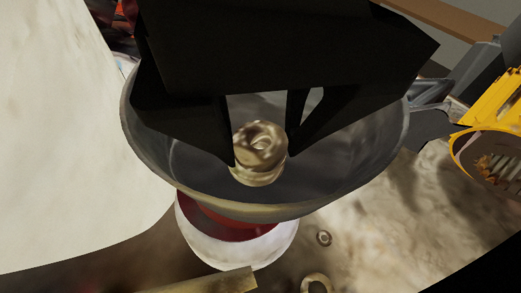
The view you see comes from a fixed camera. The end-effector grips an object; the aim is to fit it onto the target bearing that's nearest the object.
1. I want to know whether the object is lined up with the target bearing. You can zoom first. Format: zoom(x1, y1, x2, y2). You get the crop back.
zoom(210, 110, 320, 220)
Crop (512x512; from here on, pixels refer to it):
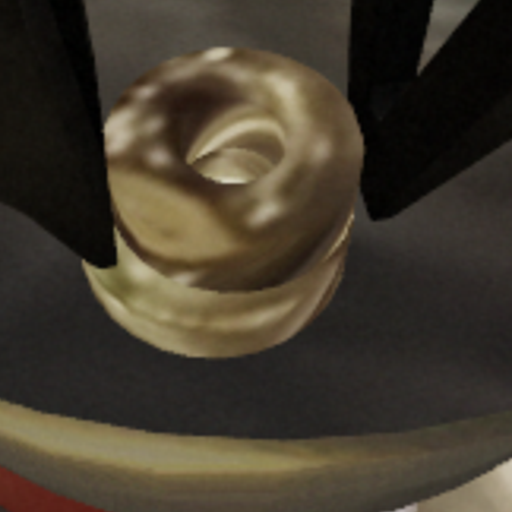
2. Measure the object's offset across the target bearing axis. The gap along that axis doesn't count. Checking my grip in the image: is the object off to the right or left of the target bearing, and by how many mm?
Right, 2 mm
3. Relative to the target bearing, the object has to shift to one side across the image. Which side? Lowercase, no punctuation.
left
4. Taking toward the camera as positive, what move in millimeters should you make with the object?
-2 mm
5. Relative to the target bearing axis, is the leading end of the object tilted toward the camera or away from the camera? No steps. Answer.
toward
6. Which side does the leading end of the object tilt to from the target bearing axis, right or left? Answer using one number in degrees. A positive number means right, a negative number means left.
0
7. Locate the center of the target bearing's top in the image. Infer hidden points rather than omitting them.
(214, 199)
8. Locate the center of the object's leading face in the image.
(232, 187)
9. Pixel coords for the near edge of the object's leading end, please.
(231, 293)
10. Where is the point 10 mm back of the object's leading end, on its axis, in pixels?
(233, 140)
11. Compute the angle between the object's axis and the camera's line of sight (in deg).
37°
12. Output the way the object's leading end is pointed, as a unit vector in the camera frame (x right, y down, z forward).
[-0.02, 0.62, 0.78]
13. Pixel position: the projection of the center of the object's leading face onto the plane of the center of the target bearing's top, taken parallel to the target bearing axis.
(231, 210)
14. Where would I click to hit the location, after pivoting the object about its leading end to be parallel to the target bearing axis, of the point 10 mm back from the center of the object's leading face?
(233, 142)
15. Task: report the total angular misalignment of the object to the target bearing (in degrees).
2°
